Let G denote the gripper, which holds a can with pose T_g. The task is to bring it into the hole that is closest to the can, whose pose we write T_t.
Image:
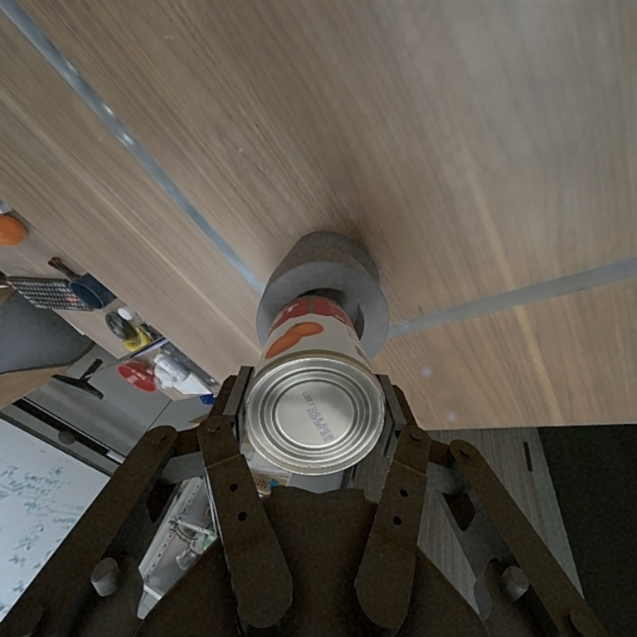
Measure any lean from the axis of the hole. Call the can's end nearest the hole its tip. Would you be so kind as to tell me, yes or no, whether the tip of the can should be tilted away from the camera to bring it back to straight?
No
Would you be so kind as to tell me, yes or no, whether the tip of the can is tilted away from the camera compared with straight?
Yes
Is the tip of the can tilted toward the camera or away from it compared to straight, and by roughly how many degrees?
Away from the camera, 7°
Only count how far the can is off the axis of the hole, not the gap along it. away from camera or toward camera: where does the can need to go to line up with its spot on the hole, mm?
toward camera, 4 mm
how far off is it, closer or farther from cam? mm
farther, 4 mm
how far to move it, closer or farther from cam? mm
closer, 4 mm
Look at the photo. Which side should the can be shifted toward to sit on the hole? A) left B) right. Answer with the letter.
B
